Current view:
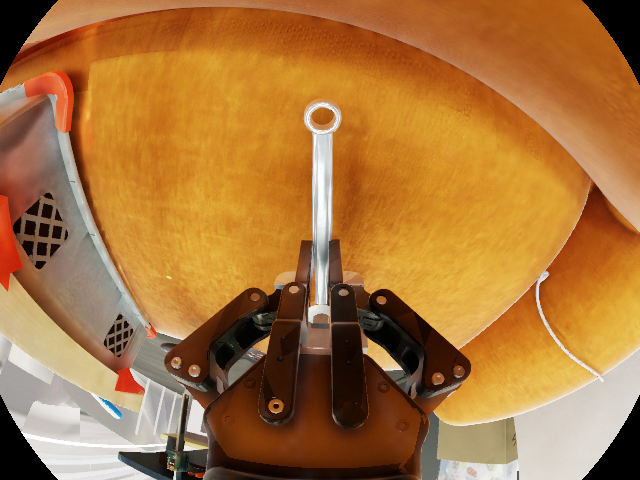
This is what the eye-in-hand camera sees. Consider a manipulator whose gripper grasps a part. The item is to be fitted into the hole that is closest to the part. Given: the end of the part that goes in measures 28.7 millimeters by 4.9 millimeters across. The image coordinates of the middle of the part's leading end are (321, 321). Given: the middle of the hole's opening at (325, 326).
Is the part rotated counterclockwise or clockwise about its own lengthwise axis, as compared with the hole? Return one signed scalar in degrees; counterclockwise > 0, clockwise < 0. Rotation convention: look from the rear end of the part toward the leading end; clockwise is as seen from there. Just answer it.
3
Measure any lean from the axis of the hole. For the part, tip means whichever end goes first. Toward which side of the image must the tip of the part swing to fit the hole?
Right
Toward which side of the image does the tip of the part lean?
Left
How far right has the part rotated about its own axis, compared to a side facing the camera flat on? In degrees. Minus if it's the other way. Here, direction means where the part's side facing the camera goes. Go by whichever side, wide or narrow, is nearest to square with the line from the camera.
2
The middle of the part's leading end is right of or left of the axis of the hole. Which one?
Left
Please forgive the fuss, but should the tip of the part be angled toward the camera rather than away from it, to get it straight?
No
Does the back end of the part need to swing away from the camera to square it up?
No
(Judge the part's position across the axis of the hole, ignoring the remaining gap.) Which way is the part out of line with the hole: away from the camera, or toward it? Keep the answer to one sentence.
It is out of line toward the camera.
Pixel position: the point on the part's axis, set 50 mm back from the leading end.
(321, 281)
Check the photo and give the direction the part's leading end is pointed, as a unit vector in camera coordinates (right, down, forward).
[0.00, 0.81, 0.59]
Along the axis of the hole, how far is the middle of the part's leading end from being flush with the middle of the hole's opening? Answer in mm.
29.2 mm
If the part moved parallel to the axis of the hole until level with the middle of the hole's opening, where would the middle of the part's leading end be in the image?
(322, 334)
